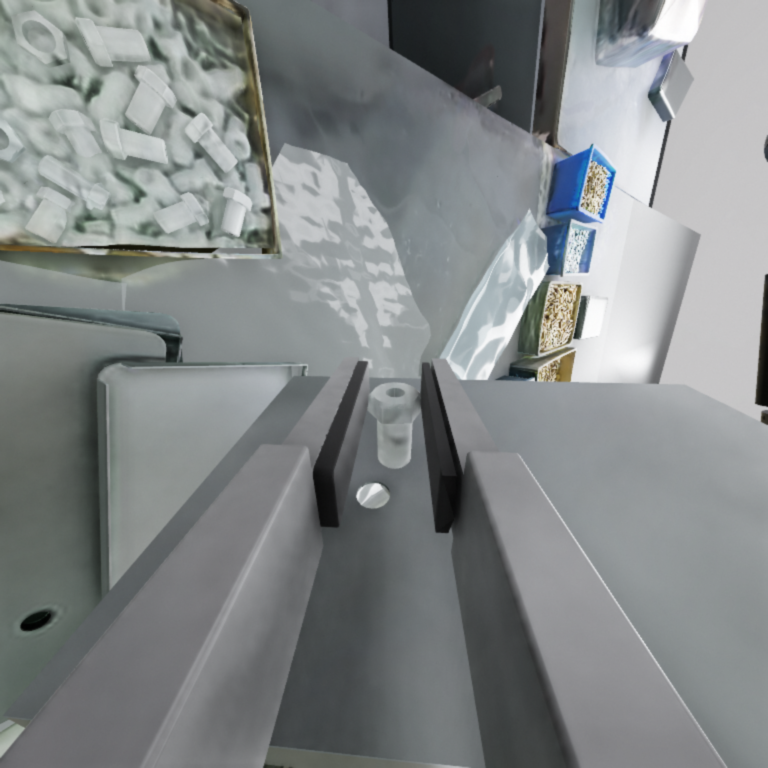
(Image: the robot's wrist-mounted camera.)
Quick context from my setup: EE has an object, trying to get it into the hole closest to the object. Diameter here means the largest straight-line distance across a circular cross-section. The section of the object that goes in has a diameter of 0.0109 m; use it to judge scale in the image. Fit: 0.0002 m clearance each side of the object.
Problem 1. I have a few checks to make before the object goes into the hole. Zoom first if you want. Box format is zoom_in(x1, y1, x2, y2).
zoom_in(280, 310, 490, 520)
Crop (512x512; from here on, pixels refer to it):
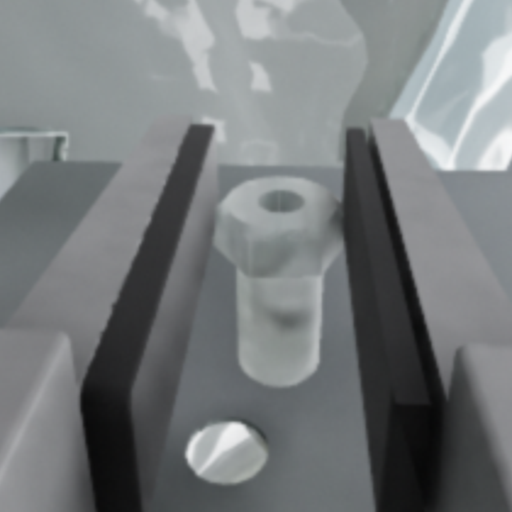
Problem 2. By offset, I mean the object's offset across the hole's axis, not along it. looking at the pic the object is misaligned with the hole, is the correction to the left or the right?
to the left
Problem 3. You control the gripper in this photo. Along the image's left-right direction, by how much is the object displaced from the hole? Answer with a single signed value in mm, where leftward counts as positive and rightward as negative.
-7.2 mm
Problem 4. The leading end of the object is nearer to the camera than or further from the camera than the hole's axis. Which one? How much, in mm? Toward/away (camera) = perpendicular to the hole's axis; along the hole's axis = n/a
4.9 mm further
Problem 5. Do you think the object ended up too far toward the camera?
No
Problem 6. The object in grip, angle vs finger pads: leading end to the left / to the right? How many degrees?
0°
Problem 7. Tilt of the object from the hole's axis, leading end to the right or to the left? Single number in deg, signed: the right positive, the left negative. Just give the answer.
0
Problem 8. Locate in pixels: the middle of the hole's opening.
(227, 449)
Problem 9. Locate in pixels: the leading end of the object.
(278, 360)
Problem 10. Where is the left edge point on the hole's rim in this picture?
(186, 450)
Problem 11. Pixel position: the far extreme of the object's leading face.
(276, 334)
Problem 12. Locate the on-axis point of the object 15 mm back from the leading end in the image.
(280, 270)
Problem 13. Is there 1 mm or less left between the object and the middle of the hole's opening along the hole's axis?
no
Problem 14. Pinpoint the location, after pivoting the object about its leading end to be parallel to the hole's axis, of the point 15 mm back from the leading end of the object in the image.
(279, 270)
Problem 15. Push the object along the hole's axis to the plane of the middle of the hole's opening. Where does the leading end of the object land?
(277, 421)
